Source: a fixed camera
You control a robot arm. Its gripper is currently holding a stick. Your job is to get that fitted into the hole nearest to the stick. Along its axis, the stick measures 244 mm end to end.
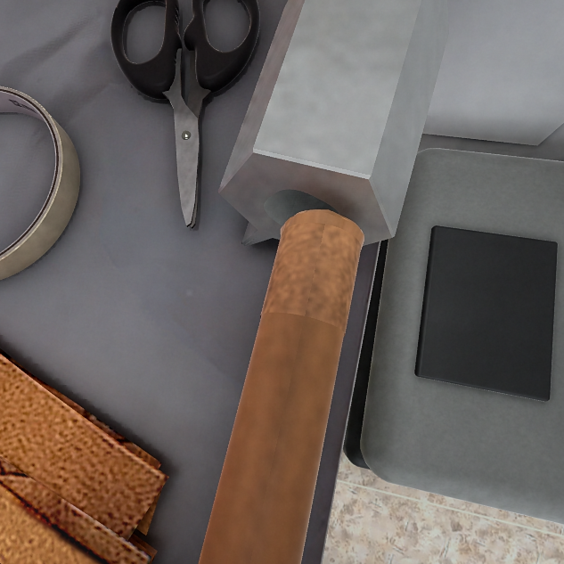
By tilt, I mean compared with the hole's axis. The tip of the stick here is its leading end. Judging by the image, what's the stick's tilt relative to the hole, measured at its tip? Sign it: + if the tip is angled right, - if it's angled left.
-4°
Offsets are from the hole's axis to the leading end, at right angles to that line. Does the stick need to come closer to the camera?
No.
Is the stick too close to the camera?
Yes.
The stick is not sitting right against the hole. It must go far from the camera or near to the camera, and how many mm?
Far from the camera, by 7 mm.
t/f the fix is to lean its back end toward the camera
false
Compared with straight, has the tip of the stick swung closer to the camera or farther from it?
farther
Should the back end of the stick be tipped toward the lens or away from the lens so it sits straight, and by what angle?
Away from the lens, 5°
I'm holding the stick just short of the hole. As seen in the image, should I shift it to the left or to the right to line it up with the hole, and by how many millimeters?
To the left, 6 mm
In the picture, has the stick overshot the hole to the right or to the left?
It has overshot to the right.
